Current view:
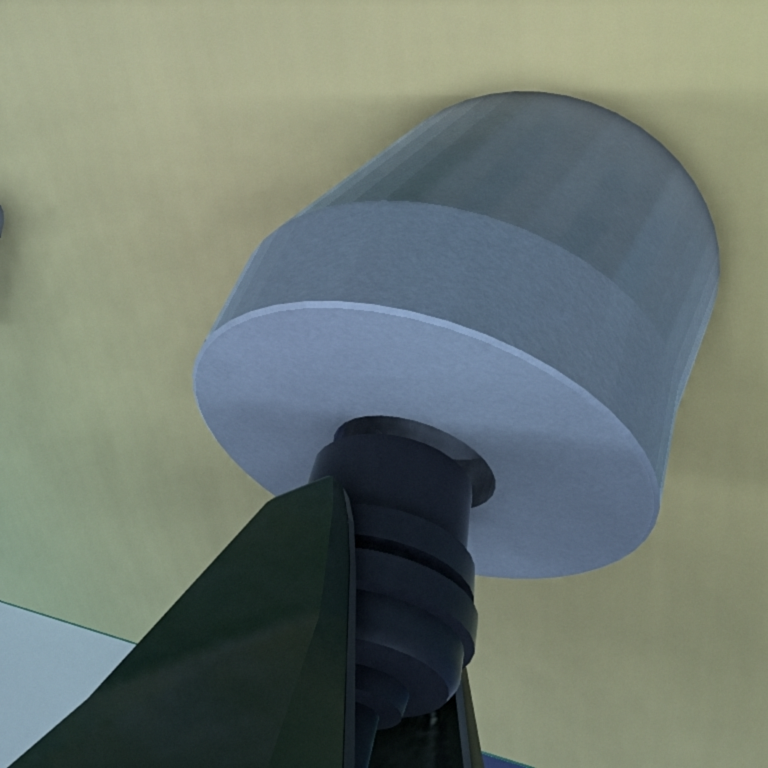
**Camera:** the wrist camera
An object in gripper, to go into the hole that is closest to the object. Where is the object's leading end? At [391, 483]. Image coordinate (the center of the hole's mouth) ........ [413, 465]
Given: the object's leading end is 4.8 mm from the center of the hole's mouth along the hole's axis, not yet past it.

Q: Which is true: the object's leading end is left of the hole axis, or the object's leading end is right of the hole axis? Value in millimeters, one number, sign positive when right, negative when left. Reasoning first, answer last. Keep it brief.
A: Leading end at [391, 483], hole at [413, 465]
Gap along the axis ≈ 4.8 mm
Pushed straight in, it lands at [399, 460]
Its miss has a component of 14.3 px left
Scale that way ≈ 5.61 px/mm
Offset = 14.3 / 5.61 = 2.5 mm
So: -2.5
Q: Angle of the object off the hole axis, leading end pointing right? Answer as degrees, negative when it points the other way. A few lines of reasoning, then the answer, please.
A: Leading end at [391, 483]
30 mm back along its center line: [359, 642]
If it were straight, that would be at [334, 643]
The difference has a component of 23.8 px right
At about 6.4 px/mm, that's 23.8 / 6.4 = 3.7 mm
Its rear end leans asin(3.7 / 30) = 7° that way, so its leading end points left
So: -7
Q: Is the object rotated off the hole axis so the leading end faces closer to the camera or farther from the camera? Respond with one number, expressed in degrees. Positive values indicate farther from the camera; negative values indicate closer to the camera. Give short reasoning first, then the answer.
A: If it were straight, the object would be seen about 63° from end-on
It's seen about 57° from end-on
Its rear end leans 63 - 57 = 6° closer to the camera, so its leading end points farther from the camera
So: +6
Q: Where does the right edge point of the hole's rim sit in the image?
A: [493, 494]
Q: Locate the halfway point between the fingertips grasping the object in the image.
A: [331, 571]
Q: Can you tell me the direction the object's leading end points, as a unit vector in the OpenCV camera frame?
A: [0.17, -0.76, 0.63]
